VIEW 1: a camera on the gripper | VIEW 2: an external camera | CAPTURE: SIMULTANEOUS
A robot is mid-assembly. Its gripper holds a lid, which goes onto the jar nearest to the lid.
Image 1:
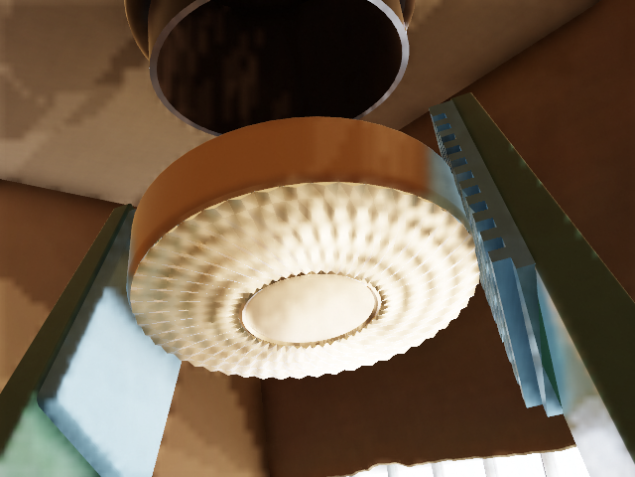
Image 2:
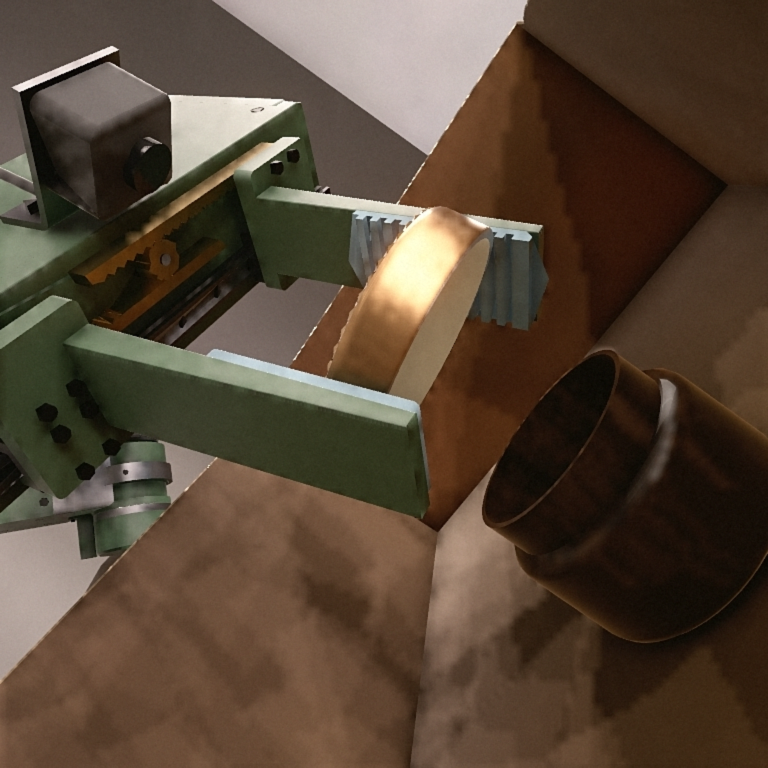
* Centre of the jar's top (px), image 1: [281, 75]
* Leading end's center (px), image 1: [302, 241]
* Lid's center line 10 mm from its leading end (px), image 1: [308, 292]
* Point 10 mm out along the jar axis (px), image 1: [287, 122]
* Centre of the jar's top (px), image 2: [545, 436]
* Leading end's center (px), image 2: [433, 350]
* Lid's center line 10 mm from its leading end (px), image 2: [392, 328]
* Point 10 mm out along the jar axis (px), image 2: [508, 411]
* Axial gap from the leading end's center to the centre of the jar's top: 31.4 mm
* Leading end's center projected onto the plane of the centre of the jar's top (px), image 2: [553, 433]
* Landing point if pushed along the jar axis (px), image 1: [282, 86]
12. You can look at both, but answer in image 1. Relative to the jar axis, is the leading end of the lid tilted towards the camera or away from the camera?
Away
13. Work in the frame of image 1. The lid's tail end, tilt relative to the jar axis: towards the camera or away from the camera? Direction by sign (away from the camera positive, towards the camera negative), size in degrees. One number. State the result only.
-16
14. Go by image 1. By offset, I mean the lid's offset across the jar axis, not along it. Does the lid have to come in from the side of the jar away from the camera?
Yes
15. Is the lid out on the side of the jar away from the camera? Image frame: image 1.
Yes
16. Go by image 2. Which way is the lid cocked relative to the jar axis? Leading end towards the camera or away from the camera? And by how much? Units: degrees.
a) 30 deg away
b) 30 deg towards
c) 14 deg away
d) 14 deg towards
d
